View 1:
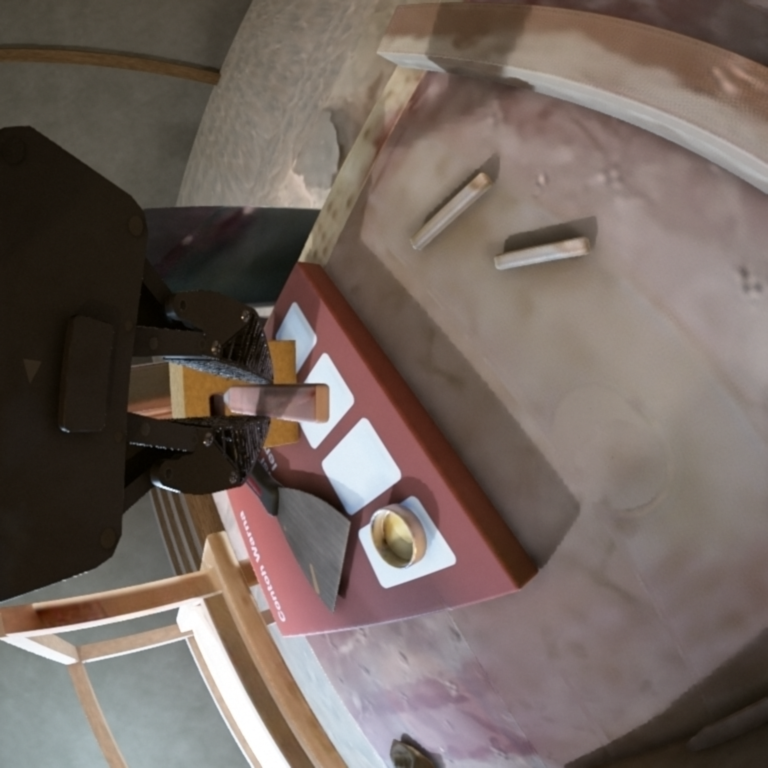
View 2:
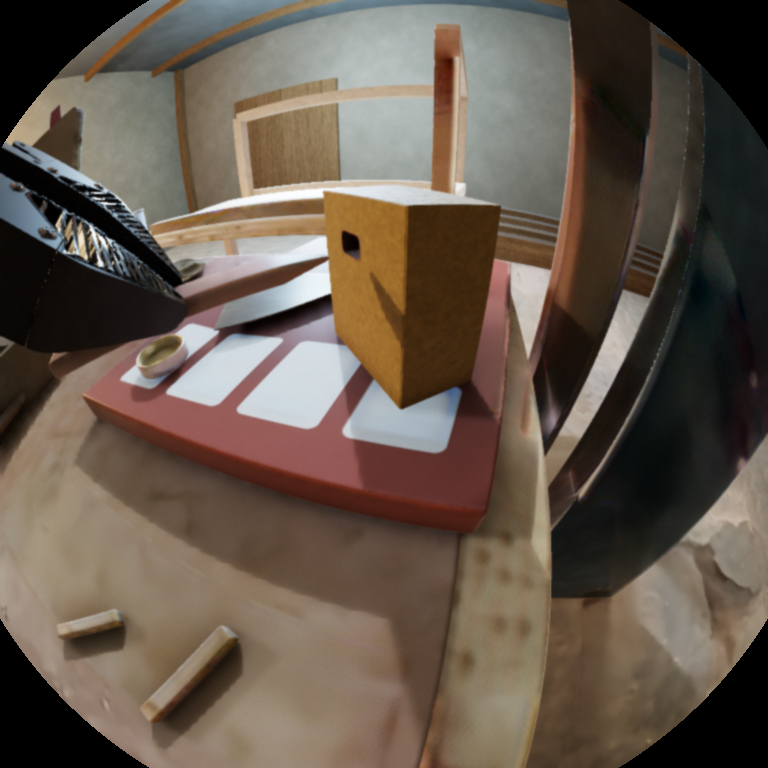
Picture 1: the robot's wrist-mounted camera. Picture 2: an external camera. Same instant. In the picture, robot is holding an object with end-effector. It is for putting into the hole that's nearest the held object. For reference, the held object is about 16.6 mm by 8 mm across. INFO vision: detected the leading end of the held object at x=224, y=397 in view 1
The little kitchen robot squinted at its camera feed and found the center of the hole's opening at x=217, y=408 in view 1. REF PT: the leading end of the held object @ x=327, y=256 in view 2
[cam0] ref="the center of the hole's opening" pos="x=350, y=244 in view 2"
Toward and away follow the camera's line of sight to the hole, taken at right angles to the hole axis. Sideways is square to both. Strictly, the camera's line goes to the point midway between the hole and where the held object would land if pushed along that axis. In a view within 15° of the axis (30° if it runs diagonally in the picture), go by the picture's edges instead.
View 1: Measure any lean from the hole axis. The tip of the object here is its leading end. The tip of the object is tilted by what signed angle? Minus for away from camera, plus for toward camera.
-2.2°

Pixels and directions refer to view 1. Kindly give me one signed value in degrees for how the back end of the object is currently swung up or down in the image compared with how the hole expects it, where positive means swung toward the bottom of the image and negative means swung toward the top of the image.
-4.5°

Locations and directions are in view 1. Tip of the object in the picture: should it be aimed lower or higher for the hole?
higher

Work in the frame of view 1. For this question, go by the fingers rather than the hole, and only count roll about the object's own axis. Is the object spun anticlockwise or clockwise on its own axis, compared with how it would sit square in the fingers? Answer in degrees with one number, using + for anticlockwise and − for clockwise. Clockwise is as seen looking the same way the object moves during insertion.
4.2

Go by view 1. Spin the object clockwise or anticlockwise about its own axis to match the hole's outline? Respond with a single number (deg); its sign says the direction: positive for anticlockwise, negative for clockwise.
5.5

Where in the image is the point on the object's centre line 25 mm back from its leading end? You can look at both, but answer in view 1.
x=237, y=398

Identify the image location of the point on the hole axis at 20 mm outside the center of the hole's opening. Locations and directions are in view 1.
x=226, y=412

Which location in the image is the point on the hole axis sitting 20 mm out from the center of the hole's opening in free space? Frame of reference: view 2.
x=308, y=252

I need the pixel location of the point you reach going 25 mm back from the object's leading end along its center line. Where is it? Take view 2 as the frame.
x=270, y=271

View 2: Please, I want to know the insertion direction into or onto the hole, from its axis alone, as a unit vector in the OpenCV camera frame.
[0.87, -0.32, 0.37]

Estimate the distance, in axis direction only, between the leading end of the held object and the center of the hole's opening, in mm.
14.2 mm

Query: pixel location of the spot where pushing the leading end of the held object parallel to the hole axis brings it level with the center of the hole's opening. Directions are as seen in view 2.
x=358, y=251

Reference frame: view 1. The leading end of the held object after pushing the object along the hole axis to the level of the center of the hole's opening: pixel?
x=217, y=395
